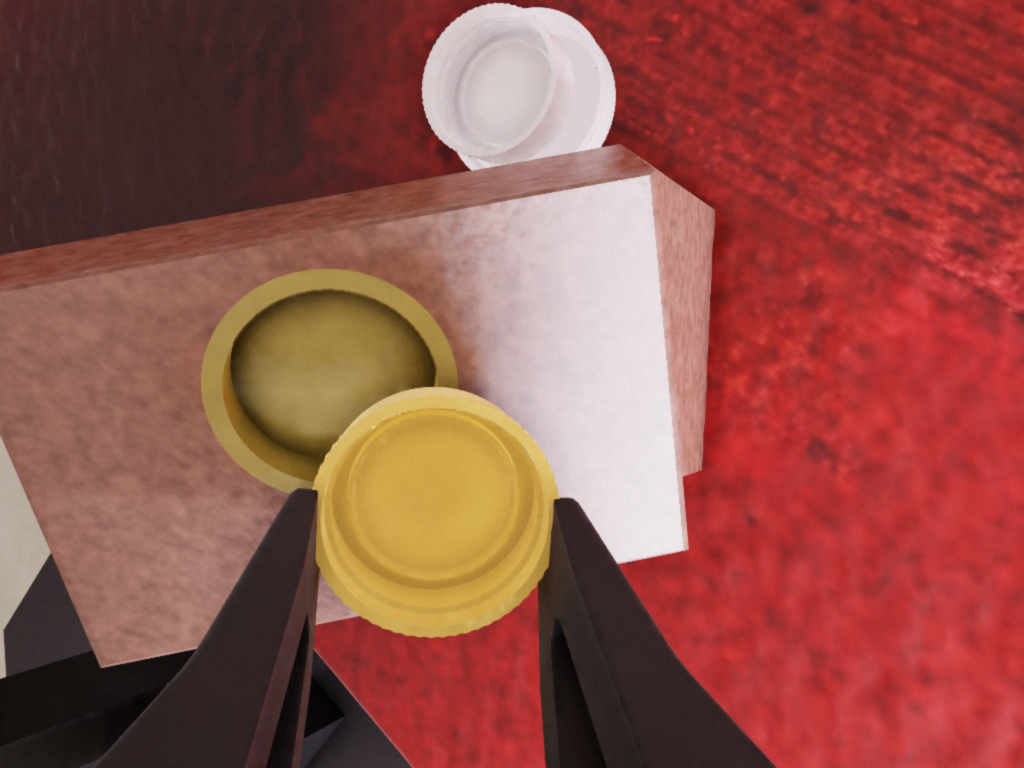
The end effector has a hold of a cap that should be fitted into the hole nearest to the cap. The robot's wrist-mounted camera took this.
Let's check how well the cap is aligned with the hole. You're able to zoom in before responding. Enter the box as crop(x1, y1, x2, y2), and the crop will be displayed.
crop(160, 100, 750, 690)
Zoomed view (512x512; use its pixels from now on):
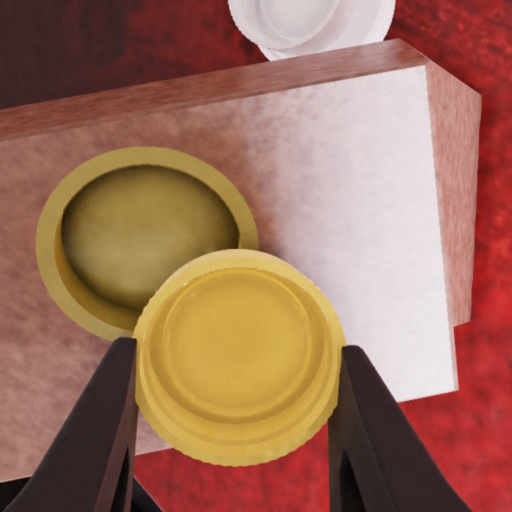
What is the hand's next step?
Swing the cap's rear end 13° away from the camera, pivoting on its leading end. Shift the cap 14.9 mm left and 7.0 mm toward the camera. Then slide it straight in.
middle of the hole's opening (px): (149, 252)
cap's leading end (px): (237, 338)
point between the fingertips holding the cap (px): (237, 366)
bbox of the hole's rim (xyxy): [54, 164, 240, 332]
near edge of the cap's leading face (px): (240, 247)
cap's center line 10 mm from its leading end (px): (239, 357)
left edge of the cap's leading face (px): (143, 338)
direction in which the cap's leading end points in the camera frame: [-0.11, -0.17, 0.98]
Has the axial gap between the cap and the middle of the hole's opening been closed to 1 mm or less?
no
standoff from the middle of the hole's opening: 18.1 mm
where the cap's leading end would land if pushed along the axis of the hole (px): (232, 288)
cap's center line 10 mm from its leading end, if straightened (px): (240, 372)
